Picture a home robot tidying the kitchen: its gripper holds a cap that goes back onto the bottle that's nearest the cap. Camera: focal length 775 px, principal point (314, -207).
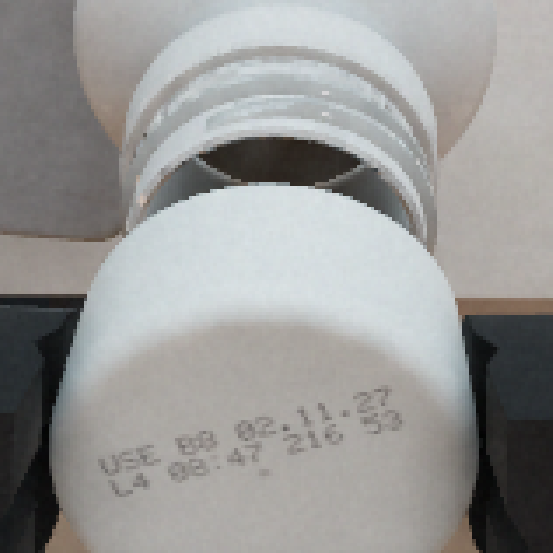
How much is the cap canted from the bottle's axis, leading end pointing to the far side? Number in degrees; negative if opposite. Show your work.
Leading end at (271, 339)
10 mm back along its center line: (265, 443)
If it were straight, that would be at (266, 445)
The difference has a component of 2.9 px to the near side
At about 8.08 px/mm, that's 2.9 / 8.08 = 0.4 mm
Its tail end leans asin(0.4 / 10) = 2° that way, so its leading end points to the far side
Answer: 2

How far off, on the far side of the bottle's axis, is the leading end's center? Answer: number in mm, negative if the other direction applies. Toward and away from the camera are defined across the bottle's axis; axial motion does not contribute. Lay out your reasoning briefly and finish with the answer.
Leading end at (271, 339), bottle at (276, 254)
Gap along the axis ≈ 6.4 mm
Pushed straight on, it lands at (274, 284)
Its miss has a component of 30.0 px to the far side
Scale that way ≈ 7.2 px/mm
Offset = 30.0 / 7.2 = 4.2 mm
Answer: 4.2

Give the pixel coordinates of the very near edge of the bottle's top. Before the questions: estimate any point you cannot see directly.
(282, 125)

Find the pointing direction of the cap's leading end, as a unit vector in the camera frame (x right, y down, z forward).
[0.00, -0.24, 0.97]

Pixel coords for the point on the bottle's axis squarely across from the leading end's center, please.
(273, 308)
